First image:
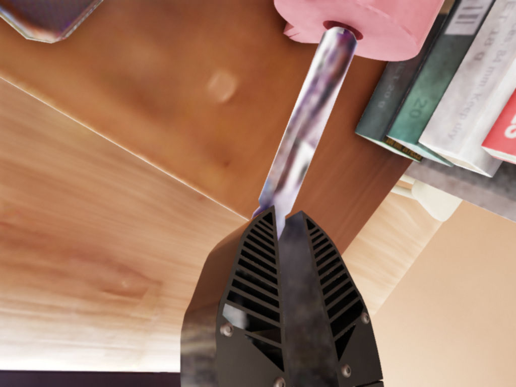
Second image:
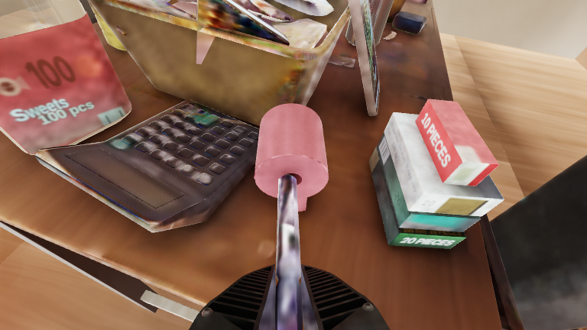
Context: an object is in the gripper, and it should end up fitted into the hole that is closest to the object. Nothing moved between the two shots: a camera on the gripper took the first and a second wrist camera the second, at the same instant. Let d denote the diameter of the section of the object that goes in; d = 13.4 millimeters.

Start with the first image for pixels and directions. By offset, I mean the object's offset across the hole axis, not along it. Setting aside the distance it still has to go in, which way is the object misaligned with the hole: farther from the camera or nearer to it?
Nearer
